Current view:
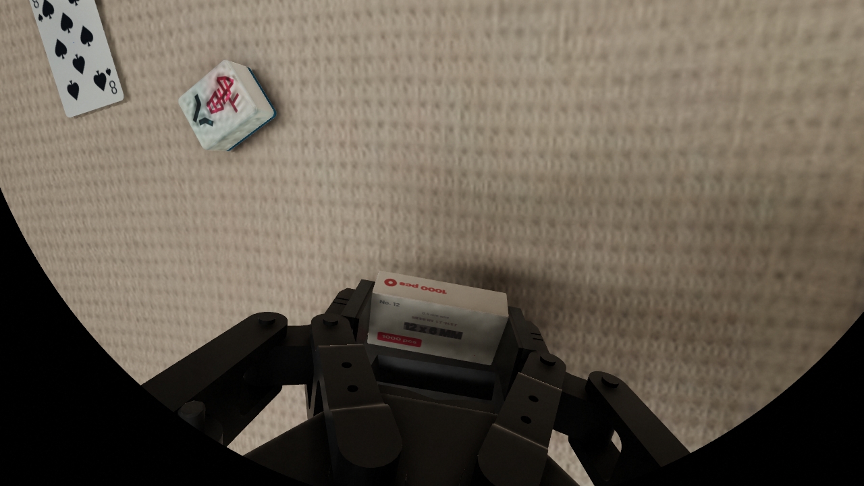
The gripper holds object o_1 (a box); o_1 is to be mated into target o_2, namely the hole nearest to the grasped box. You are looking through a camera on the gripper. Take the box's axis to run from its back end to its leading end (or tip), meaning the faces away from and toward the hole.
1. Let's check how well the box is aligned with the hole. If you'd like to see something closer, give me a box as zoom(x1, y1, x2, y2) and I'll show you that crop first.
zoom(290, 210, 560, 480)
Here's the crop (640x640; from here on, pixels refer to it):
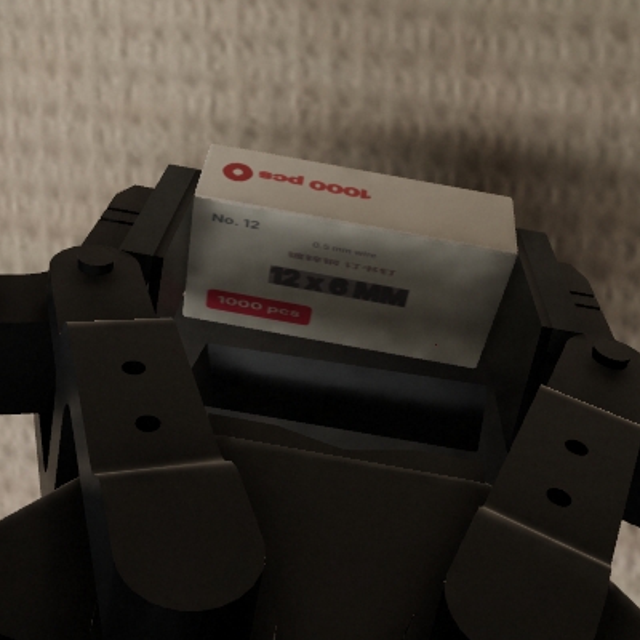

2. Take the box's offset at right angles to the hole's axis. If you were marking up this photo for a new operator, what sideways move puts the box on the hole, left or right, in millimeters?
Left, 1.3 mm

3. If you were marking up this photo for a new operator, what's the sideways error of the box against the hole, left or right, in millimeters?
Right, 1.3 mm

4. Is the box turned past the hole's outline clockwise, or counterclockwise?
counterclockwise

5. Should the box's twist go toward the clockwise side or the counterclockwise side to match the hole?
clockwise

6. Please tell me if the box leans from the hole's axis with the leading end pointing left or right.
Left

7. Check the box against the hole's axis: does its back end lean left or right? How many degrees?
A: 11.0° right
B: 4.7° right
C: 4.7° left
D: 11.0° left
A

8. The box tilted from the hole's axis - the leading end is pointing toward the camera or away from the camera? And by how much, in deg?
Away, 9.8°

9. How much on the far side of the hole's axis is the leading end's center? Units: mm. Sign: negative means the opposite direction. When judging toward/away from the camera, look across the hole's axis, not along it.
10.0

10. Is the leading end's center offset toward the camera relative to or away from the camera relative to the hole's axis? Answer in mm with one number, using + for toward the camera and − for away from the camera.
-10.0

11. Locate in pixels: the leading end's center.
(333, 313)

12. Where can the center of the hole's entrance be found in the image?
(330, 393)

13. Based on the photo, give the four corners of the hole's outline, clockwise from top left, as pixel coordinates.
(206, 342), (488, 385), (477, 452), (173, 400)

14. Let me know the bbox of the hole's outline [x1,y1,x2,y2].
[173, 342, 488, 452]

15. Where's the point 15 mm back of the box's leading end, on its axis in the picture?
(345, 257)

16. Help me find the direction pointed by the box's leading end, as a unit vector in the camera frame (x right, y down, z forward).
[-0.15, 0.82, 0.55]

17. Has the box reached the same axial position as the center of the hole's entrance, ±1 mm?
No

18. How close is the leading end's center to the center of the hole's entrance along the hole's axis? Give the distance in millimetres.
10.4 mm

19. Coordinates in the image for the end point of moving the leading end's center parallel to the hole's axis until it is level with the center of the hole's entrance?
(335, 355)
